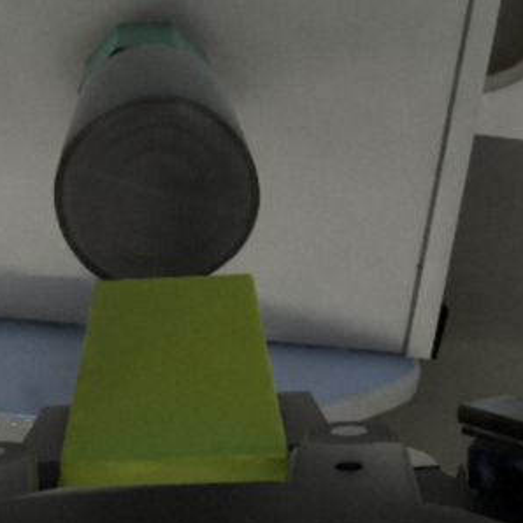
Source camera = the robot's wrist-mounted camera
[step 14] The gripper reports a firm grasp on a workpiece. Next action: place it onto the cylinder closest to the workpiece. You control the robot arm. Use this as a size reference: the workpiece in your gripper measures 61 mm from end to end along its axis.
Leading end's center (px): [177, 349]
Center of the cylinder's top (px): [156, 196]
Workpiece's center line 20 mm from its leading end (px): [177, 403]
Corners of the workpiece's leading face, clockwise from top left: [95, 279], [253, 271], [257, 417], [104, 425]
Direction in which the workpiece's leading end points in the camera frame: [-0.04, -0.20, 0.98]
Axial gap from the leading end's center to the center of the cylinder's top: 28.6 mm
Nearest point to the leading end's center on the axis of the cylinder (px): [159, 249]
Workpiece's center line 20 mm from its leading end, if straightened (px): [182, 407]
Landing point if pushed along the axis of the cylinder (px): [172, 285]

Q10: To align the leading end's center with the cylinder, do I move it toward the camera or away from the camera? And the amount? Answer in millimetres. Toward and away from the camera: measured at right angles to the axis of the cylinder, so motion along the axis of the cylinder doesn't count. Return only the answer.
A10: 20.5 mm toward

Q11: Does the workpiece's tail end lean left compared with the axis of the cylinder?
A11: Yes

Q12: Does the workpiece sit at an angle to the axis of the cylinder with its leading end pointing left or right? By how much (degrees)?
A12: 1.9 degrees right

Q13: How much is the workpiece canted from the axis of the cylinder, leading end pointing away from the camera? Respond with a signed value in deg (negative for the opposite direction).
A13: 2.0

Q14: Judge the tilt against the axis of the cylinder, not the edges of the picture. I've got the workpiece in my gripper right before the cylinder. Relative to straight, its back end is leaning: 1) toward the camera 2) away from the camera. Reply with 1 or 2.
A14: 1

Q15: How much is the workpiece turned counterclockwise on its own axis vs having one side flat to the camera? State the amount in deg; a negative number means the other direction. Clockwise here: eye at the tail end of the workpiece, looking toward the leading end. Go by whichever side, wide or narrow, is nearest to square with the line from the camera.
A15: 2.1

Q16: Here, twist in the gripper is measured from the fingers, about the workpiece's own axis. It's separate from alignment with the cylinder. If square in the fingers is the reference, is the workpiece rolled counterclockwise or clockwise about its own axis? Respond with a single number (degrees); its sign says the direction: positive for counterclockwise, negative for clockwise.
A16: -0.3
